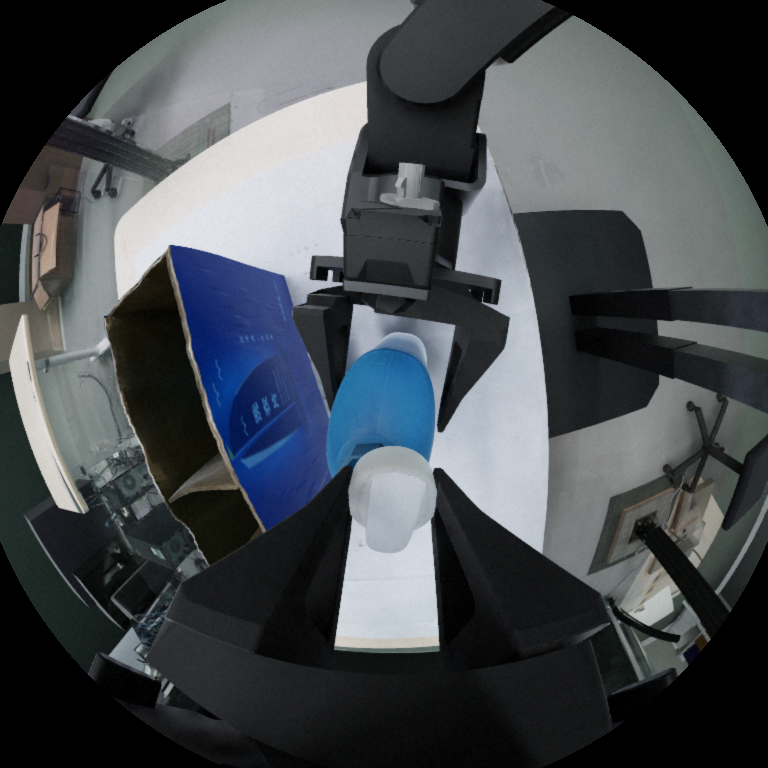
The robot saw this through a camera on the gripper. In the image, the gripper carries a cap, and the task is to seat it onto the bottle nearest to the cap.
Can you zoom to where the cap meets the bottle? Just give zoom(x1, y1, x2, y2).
zoom(300, 420, 480, 600)
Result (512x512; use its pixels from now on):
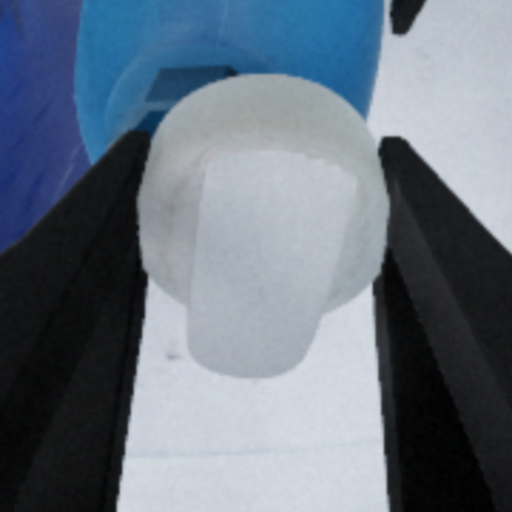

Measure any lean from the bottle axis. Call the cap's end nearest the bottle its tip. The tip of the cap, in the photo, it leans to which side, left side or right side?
left

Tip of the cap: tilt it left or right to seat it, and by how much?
Right by 5°

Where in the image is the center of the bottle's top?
[194, 176]

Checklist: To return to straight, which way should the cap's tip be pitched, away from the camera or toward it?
The tip should be pitched 3° away from the camera.

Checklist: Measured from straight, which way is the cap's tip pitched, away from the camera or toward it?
The tip is pitched 3° toward the camera.

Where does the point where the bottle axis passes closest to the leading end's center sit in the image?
[191, 185]

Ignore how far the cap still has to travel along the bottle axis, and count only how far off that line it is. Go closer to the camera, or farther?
Farther.

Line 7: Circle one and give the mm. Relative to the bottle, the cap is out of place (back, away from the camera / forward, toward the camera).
Forward, toward the camera, 4.9 mm

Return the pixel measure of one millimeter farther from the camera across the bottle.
5.7

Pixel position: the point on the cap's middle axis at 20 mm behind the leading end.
[261, 272]

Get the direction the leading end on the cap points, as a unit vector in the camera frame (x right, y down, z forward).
[0.03, -0.30, 0.95]

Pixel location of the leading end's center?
[263, 172]

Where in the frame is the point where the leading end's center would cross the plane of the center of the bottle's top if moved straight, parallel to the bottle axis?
[264, 163]
